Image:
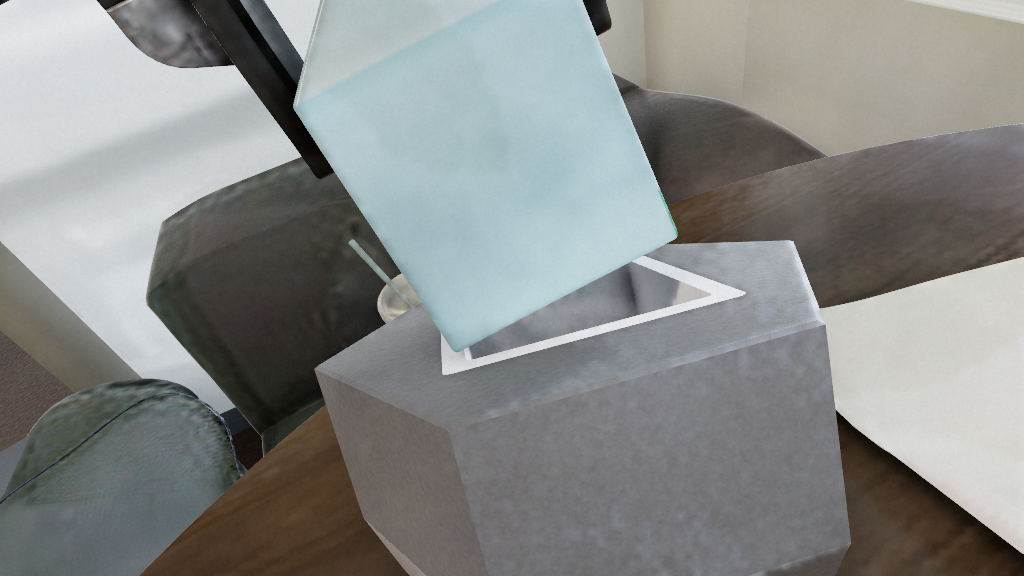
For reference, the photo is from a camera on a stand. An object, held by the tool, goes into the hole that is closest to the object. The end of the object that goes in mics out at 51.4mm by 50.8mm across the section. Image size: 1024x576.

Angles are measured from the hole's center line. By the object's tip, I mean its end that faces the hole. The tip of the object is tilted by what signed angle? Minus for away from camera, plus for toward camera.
-11°
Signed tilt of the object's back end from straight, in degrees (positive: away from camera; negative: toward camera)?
-11°
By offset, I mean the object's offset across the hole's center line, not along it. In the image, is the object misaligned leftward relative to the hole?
Yes
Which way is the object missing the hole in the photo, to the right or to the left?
It's missing it to the left.
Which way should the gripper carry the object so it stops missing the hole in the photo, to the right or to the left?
It should carry it to the right.
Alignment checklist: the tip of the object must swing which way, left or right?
left
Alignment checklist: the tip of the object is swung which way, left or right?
right
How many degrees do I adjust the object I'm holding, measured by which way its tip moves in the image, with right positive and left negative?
-14°
